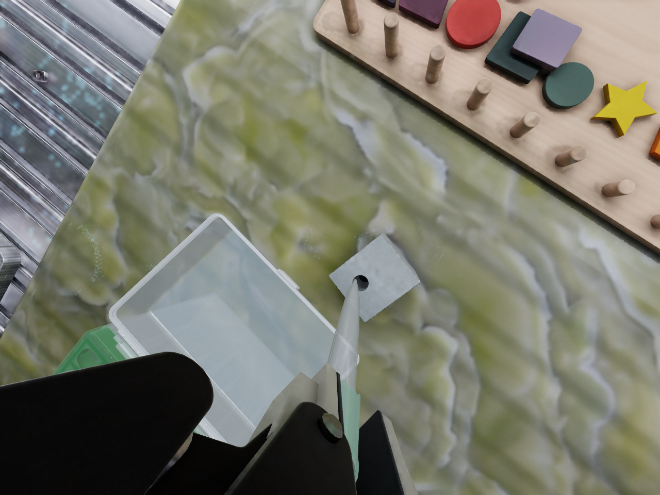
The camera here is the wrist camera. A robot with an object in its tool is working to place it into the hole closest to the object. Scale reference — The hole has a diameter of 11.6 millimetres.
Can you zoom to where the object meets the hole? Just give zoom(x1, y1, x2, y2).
zoom(310, 250, 410, 350)
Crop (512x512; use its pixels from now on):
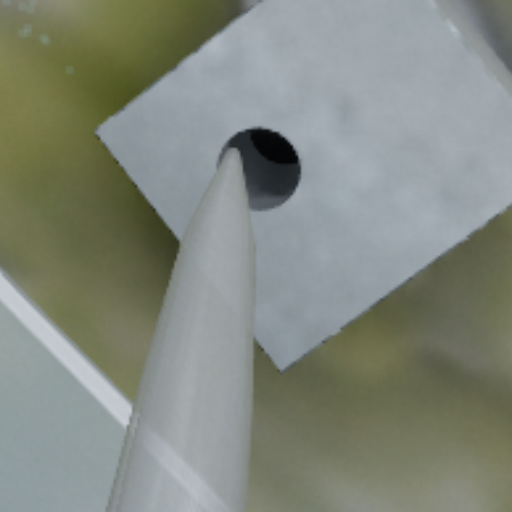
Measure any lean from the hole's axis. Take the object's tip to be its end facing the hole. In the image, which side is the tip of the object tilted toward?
Left
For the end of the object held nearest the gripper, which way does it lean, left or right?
right
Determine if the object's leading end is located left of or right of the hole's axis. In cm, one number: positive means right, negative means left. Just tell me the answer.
-0.29
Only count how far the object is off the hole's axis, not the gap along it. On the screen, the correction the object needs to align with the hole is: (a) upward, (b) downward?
(b) downward
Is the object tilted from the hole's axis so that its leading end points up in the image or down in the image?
up
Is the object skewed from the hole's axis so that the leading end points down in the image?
no
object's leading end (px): (232, 155)
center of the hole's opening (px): (258, 169)
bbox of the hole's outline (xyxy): [217, 127, 300, 211]
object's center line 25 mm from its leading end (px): (223, 214)
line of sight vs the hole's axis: 12 degrees
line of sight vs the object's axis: 17 degrees
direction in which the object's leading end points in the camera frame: [0.12, -0.19, 0.97]
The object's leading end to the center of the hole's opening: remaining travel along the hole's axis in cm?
Hard to tell from nearly end-on: probably 0.00 to 1.30 cm. A look from the side would settle it.
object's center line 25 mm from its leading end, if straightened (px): (206, 187)
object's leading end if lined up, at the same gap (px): (254, 175)
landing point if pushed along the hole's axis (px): (237, 148)
